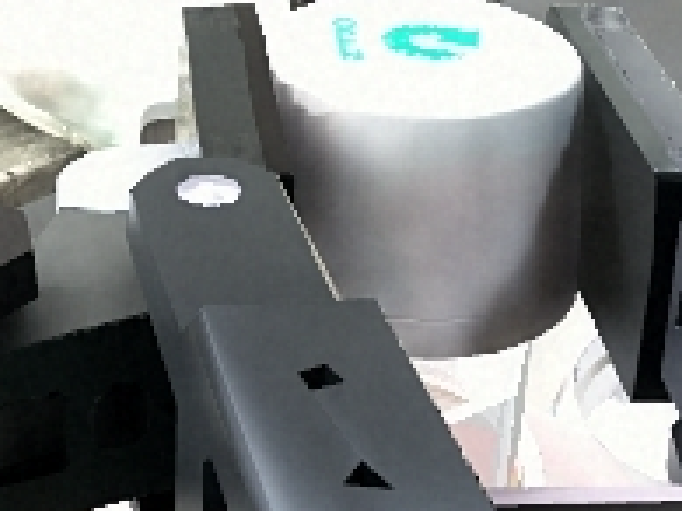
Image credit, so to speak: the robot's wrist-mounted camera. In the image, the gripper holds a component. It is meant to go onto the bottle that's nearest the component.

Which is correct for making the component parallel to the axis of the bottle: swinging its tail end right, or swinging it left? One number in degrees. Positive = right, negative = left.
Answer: 0
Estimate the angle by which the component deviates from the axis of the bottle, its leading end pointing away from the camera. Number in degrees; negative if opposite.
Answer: -17
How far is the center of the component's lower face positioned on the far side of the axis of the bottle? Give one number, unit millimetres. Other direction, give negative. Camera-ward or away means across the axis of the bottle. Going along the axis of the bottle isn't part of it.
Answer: -0.5
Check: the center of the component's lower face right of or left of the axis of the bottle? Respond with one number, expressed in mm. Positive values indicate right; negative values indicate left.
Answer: 0.4
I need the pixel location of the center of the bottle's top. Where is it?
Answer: [400, 323]
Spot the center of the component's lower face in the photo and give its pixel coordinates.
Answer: [407, 267]
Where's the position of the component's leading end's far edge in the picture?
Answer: [411, 189]
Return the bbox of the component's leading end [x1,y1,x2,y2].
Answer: [239, 189, 577, 362]
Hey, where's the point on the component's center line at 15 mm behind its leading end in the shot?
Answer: [417, 126]
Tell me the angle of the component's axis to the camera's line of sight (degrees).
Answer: 60
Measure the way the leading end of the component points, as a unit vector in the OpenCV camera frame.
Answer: [-0.03, 0.96, 0.27]
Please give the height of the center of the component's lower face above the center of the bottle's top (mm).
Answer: 8.5
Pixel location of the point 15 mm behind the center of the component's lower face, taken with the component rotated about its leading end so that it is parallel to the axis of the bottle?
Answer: [414, 153]
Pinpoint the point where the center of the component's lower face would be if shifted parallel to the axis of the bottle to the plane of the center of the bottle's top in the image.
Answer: [404, 327]
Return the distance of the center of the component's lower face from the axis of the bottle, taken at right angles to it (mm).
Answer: 0.7
